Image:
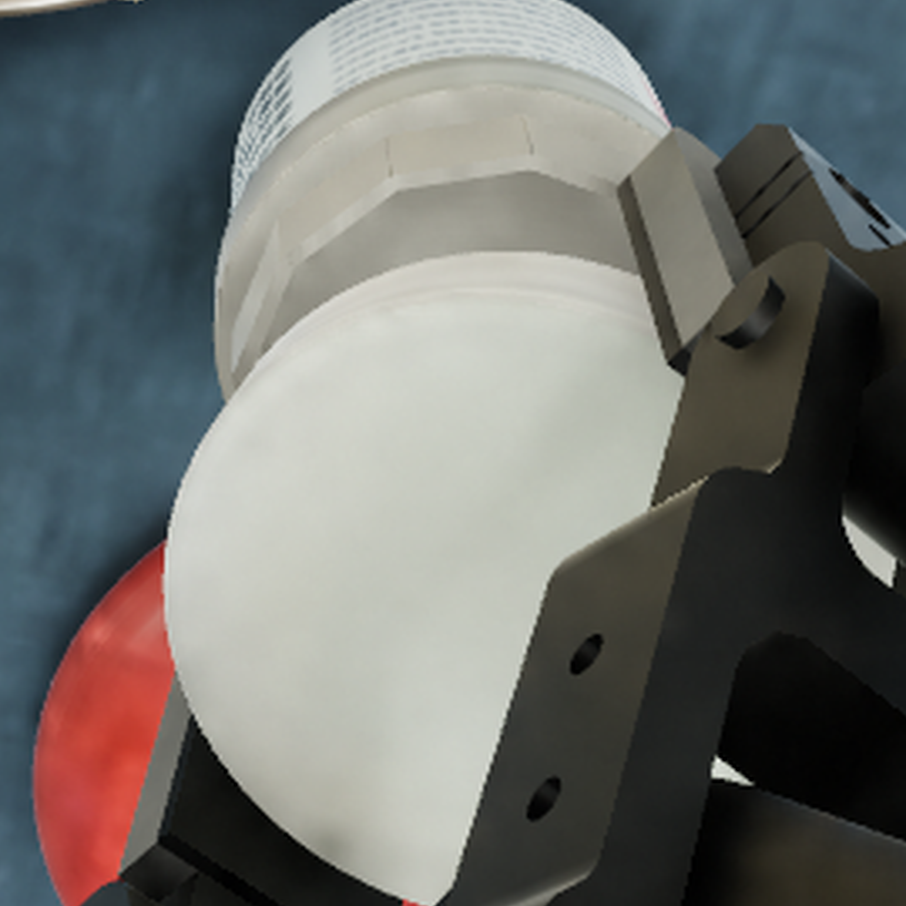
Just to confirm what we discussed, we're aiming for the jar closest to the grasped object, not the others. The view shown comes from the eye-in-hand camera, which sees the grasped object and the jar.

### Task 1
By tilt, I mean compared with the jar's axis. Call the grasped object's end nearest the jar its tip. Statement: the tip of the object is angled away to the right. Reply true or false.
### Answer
true

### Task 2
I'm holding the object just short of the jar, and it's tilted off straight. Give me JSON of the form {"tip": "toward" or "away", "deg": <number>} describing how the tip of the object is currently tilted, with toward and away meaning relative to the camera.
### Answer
{"tip": "away", "deg": 11}

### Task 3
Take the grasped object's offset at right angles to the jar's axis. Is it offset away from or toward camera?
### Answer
Away

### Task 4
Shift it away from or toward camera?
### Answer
Toward
